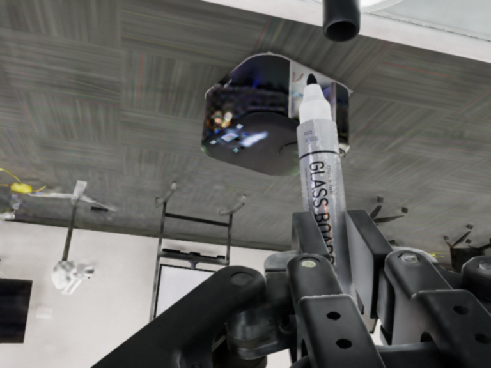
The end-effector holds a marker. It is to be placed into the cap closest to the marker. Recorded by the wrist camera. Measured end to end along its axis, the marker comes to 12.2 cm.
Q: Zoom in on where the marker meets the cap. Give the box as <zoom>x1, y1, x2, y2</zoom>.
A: <zoom>250, 0, 420, 170</zoom>
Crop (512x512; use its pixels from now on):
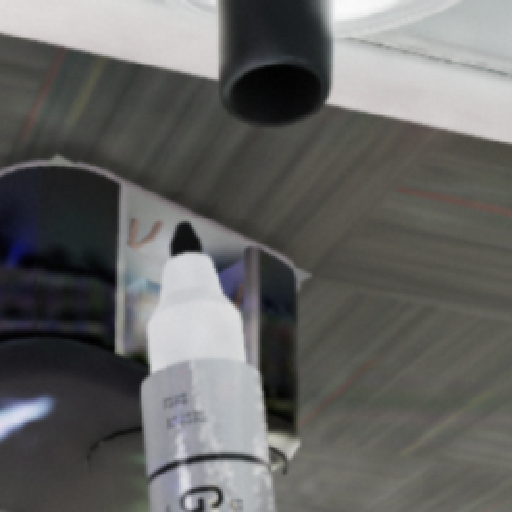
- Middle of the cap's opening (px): (275, 94)
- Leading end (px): (183, 223)
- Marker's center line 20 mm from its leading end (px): (197, 355)
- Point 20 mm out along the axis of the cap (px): (276, 211)
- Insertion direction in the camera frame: [0.06, -0.94, 0.34]
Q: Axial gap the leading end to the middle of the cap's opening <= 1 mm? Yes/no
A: No
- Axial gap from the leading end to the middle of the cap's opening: 26 mm
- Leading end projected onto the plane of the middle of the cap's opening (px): (185, 65)
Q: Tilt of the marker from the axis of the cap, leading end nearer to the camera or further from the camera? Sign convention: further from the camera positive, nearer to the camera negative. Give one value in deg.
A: -2
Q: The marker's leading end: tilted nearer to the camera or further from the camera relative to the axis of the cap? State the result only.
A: Nearer
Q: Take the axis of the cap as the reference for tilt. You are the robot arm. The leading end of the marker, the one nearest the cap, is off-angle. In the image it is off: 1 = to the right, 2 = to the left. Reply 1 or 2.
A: 2
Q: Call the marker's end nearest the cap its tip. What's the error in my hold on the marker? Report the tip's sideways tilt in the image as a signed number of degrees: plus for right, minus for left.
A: -6°
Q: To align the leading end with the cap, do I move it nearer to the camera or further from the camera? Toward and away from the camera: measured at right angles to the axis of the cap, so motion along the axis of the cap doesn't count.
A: Further
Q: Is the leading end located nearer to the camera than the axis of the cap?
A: Yes
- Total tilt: 6°
